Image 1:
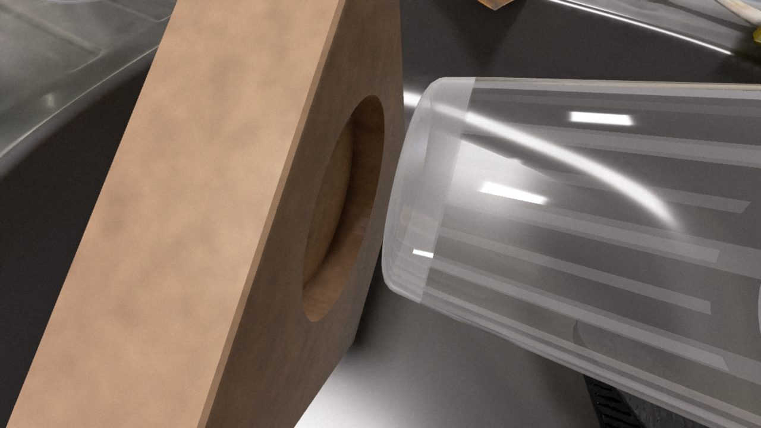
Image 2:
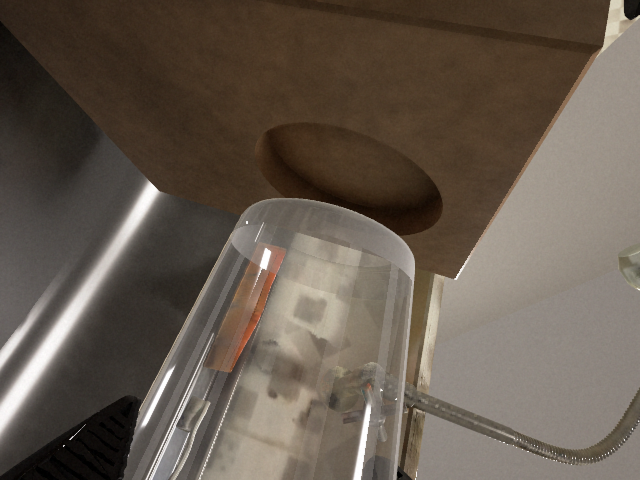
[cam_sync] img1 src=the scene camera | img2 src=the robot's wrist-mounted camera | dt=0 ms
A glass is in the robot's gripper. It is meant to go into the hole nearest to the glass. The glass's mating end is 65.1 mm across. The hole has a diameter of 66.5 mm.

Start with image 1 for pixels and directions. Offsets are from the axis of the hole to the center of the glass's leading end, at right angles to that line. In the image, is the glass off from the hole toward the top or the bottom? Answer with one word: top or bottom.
top
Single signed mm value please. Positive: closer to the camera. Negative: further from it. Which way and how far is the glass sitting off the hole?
-4
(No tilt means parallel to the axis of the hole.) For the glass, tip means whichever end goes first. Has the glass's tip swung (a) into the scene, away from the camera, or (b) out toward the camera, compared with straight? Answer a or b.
a
